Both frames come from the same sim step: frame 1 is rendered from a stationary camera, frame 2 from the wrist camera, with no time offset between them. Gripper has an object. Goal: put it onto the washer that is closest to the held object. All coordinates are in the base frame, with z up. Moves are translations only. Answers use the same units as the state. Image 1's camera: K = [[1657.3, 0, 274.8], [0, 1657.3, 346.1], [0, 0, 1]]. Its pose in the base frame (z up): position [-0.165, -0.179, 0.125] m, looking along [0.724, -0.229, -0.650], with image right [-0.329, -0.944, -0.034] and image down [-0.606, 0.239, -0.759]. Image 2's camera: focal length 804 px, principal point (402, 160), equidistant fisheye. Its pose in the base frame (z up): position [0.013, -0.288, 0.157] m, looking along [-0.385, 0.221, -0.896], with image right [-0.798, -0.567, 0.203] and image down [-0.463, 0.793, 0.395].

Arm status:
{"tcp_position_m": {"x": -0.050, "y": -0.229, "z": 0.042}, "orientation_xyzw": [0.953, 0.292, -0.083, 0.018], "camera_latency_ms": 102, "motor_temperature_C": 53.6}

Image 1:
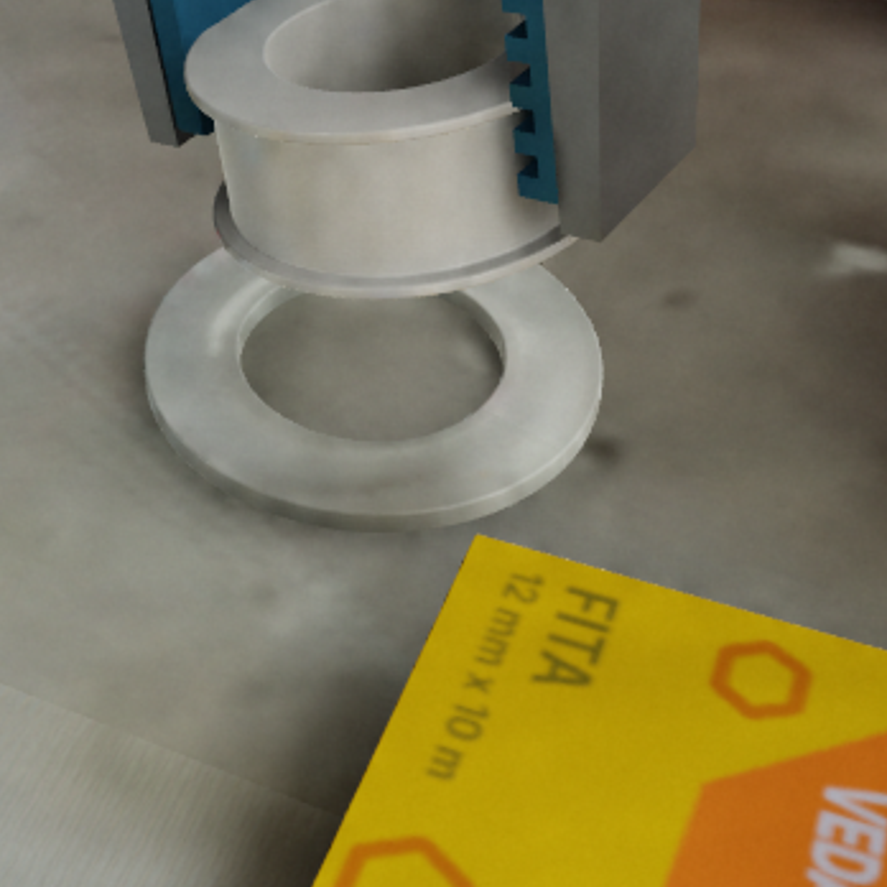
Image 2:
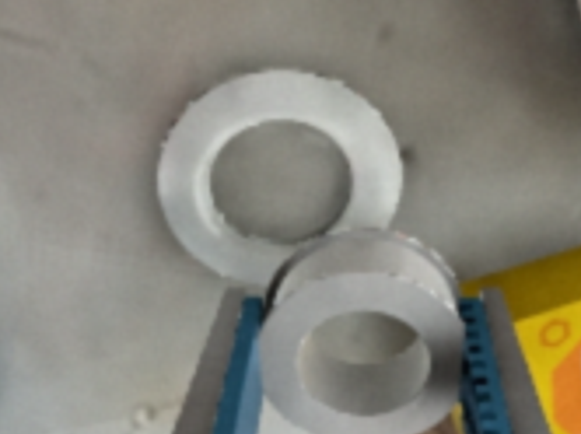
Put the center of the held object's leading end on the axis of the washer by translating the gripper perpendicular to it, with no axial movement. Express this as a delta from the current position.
{"x": 0.017, "y": -0.003, "z": 0.000}

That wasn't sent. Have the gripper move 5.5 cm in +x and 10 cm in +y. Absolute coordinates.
{"x": 0.005, "y": -0.129, "z": 0.042}
